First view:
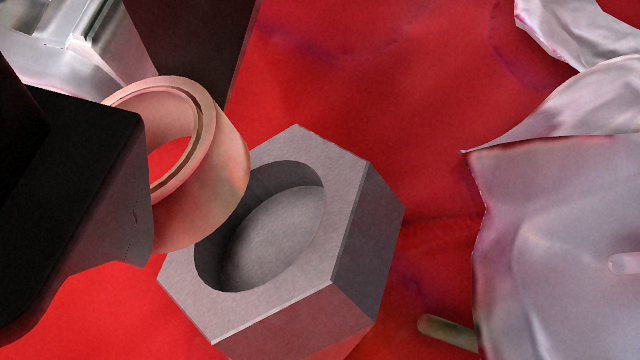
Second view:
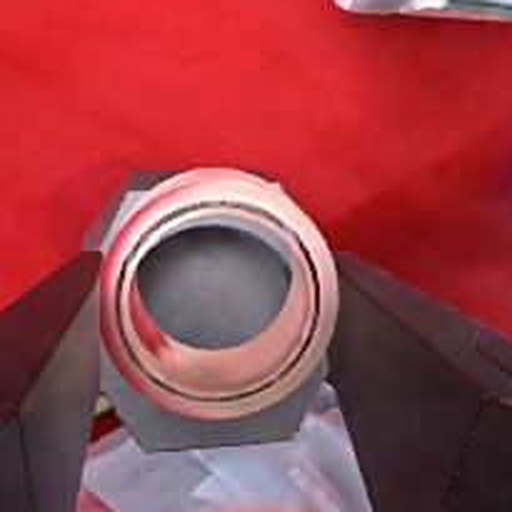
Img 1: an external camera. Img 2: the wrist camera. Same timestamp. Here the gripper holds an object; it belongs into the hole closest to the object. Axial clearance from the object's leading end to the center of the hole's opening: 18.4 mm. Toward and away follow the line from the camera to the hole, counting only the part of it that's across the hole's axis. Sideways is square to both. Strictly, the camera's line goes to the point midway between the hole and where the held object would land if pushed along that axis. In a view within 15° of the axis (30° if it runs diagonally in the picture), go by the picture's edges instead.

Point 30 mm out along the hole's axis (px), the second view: [232, 336]
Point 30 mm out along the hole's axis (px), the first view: [175, 146]
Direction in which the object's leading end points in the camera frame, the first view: [0.33, 0.51, 0.79]
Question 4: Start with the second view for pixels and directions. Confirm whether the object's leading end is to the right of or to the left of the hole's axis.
Left
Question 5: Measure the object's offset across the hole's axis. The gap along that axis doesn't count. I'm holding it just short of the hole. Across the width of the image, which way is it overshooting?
To the left.
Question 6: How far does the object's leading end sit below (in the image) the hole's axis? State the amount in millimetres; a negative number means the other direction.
-9.3
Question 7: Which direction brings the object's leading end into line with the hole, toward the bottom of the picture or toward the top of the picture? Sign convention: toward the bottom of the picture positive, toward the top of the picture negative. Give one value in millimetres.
9.3
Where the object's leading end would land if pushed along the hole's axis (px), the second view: [205, 272]
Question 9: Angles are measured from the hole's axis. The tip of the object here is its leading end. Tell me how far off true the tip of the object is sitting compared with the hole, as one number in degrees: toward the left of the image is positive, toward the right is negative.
-3.5°
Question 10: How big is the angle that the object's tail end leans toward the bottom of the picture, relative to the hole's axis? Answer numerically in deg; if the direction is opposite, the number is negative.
13.3
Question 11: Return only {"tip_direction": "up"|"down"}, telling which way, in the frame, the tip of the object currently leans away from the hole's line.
{"tip_direction": "up"}
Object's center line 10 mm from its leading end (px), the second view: [217, 290]
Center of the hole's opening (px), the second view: [212, 319]
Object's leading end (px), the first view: [178, 184]
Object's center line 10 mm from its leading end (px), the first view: [155, 161]
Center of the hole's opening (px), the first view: [256, 222]
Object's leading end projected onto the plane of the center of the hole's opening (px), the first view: [226, 227]
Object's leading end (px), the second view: [214, 274]
